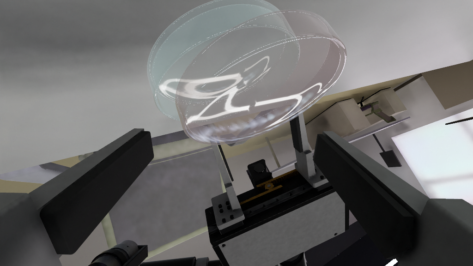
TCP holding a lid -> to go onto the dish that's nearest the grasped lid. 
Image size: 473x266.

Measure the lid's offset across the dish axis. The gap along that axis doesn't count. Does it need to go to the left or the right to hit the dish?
left

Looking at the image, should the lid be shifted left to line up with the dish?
Yes

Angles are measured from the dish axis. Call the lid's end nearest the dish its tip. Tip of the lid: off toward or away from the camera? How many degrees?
Away, 4°
